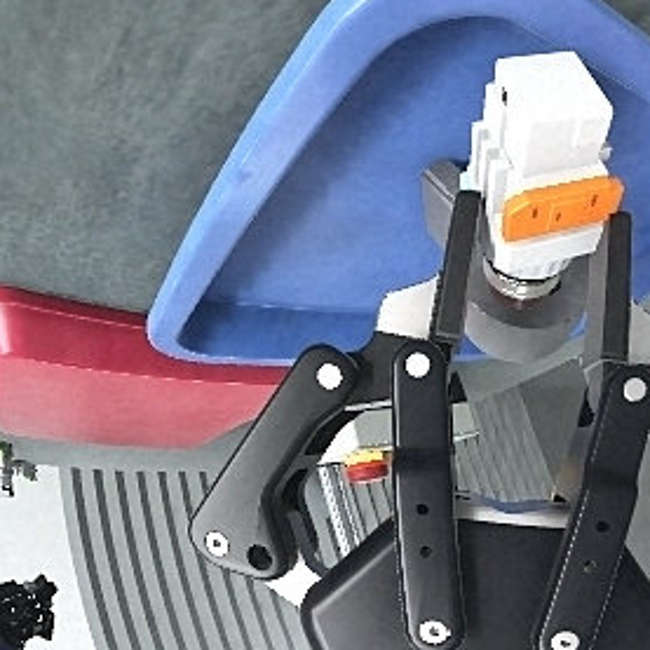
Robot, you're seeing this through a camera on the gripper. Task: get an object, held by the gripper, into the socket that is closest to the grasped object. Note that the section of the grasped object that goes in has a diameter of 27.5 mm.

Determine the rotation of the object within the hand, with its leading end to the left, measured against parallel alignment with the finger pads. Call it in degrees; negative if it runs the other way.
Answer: -1
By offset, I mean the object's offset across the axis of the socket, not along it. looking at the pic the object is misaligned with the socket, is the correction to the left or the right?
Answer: to the right
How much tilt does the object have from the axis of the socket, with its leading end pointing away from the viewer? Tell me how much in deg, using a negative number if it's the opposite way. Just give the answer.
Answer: -9
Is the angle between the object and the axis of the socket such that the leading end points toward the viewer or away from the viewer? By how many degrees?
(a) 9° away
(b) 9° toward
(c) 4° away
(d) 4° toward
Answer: b
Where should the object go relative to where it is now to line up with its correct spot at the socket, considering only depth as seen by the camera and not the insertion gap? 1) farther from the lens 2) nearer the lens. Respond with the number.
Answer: 1
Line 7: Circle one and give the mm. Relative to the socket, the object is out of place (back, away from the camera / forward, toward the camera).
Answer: Forward, toward the camera, 10.2 mm
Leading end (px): [519, 282]
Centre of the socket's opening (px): [530, 257]
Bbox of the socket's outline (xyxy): [486, 219, 573, 298]
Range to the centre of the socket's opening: 18.1 cm
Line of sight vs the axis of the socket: 25°
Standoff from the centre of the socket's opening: 1.7 mm
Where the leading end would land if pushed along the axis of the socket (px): [518, 283]
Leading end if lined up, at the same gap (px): [530, 255]
